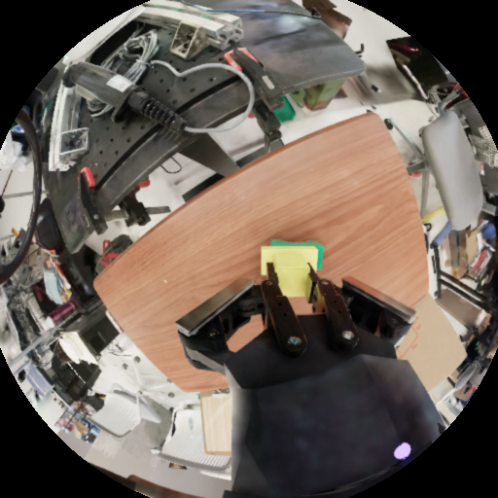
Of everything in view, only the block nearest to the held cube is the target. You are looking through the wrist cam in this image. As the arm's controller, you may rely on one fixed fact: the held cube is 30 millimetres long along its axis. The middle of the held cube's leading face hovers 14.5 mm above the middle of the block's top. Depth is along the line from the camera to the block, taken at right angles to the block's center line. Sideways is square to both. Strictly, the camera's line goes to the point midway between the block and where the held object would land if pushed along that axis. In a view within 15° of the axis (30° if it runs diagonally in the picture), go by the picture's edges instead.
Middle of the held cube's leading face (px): (286,267)
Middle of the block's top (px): (289,262)
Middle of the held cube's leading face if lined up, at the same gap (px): (291,267)
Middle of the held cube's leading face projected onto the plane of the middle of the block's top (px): (284,262)
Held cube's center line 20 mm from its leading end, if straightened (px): (289,275)
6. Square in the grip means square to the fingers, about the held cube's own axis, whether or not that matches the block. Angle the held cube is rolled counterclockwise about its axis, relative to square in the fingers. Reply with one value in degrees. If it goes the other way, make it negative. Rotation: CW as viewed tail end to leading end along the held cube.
0.2
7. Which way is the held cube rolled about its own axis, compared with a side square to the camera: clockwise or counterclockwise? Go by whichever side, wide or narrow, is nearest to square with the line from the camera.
Clockwise
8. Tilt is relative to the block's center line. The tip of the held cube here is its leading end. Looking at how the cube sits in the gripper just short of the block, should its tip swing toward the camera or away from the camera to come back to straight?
Its tip should swing 4.9° away from the camera.
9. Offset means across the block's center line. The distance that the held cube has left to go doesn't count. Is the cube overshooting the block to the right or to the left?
left
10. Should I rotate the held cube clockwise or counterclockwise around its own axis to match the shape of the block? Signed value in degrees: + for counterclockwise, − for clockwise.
0.9
